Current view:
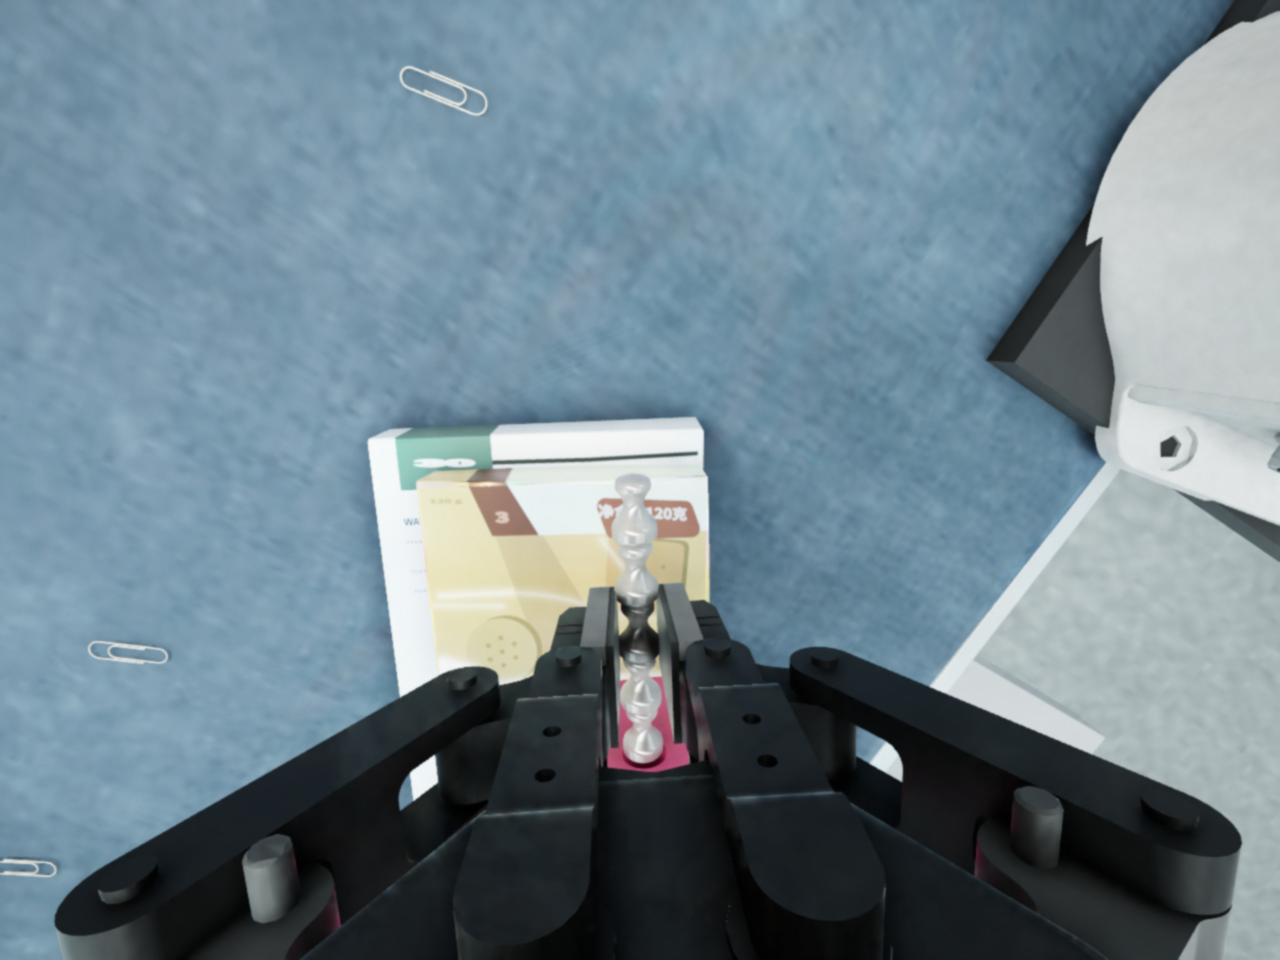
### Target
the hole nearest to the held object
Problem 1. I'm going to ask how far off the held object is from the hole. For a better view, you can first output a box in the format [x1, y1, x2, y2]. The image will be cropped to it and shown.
[530, 620, 720, 810]
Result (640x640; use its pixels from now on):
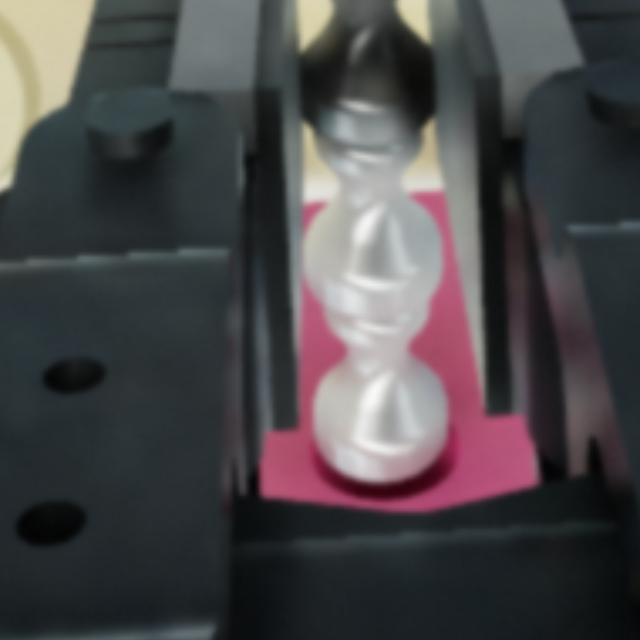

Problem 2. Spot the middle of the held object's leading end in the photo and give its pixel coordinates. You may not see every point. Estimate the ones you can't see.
(381, 437)

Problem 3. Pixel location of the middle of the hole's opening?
(385, 448)

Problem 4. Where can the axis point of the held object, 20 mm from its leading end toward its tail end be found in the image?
(373, 235)

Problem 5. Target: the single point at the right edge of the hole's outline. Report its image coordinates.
(460, 445)

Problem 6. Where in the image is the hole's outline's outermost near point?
(386, 500)

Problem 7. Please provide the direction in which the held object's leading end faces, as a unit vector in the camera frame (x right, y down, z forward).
[0.03, 0.94, 0.34]

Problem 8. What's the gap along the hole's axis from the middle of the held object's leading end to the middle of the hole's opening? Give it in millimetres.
1 mm

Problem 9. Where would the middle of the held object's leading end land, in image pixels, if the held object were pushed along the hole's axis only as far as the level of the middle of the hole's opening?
(381, 446)

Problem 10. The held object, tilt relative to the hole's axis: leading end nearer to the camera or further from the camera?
further

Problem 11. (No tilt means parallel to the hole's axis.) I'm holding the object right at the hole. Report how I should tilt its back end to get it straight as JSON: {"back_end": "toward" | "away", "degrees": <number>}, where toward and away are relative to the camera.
{"back_end": "away", "degrees": 6}

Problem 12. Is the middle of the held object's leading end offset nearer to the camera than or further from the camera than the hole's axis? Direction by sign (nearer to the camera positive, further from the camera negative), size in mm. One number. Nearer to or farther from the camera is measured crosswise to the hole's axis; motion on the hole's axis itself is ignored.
0
